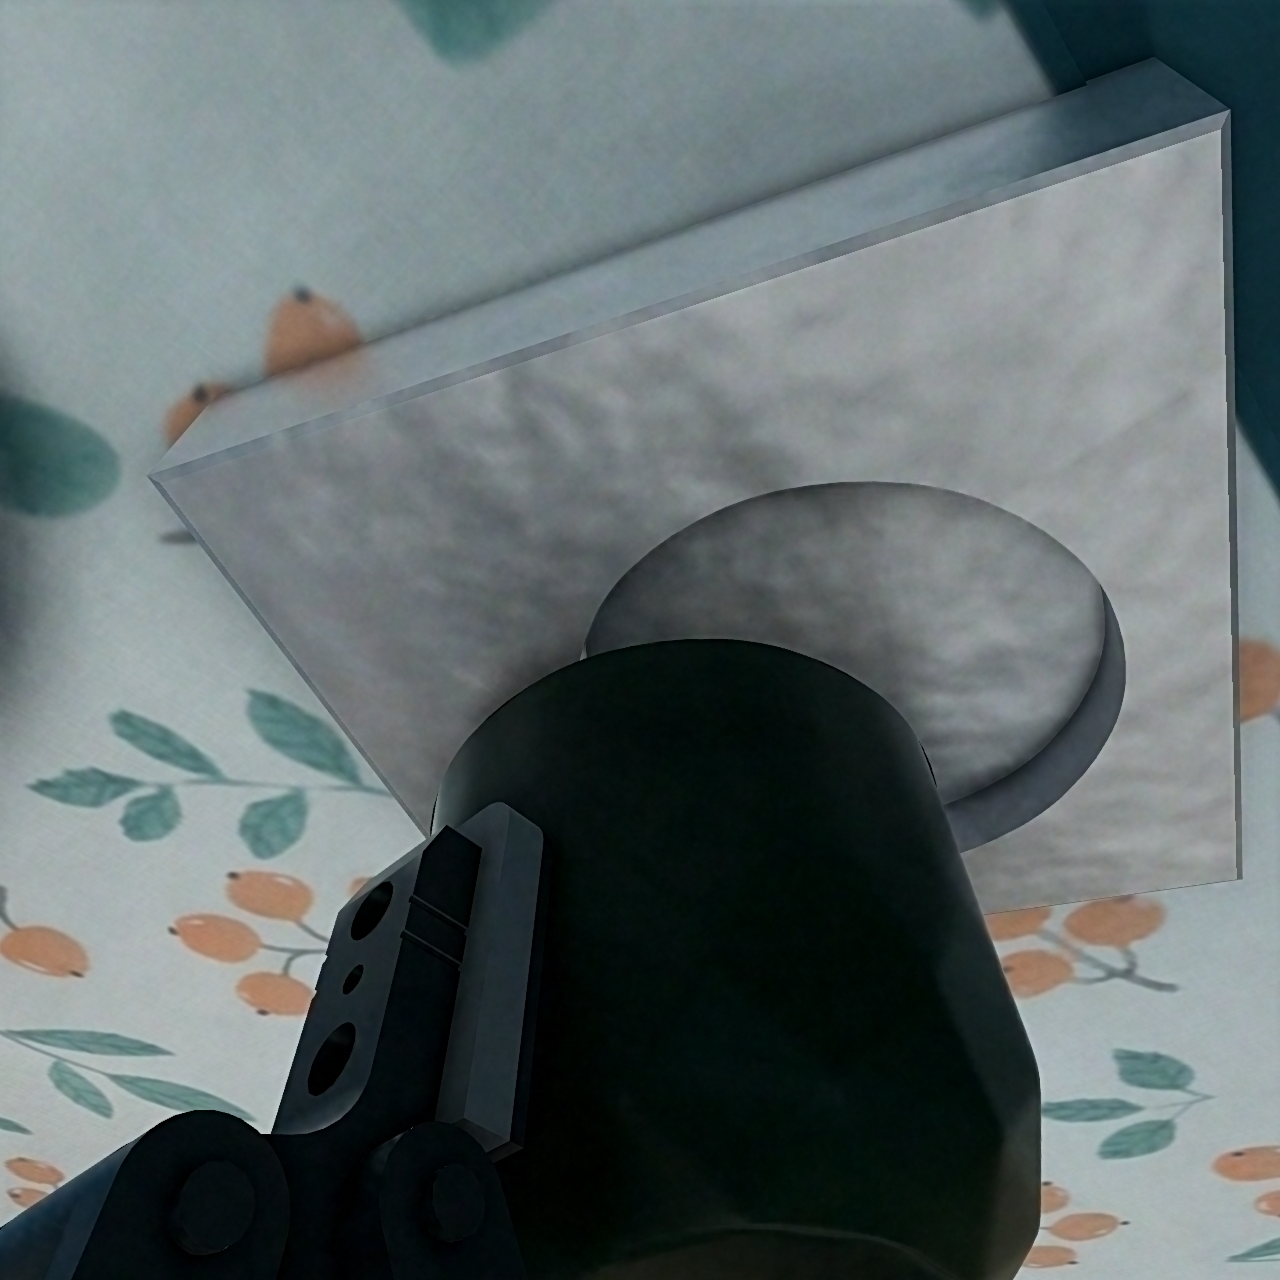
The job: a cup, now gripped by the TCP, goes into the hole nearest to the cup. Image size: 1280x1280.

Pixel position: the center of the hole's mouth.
[840, 711]
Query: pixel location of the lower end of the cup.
[686, 851]
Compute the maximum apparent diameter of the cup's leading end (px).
511
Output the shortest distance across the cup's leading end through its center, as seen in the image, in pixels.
371
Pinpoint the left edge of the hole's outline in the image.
[577, 712]
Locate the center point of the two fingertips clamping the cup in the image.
[697, 992]
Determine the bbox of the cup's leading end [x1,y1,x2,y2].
[430, 638, 939, 1014]
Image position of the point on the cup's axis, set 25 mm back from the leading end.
[703, 985]
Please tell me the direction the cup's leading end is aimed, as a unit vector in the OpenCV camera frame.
[-0.05, -0.54, 0.84]
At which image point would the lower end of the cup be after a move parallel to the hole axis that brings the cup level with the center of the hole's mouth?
[690, 785]
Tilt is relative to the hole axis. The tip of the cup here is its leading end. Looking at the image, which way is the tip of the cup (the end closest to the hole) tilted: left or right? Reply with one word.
left
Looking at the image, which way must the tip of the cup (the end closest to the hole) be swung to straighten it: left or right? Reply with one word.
right
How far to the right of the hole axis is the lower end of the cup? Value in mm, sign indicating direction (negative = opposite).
-23.7
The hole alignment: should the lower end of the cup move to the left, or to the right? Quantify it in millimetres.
23.7 mm right
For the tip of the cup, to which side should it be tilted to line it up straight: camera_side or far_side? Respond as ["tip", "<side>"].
["tip", "camera_side"]
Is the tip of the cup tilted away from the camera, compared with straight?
Yes
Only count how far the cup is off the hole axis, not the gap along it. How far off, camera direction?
16.8 mm too far from the camera.
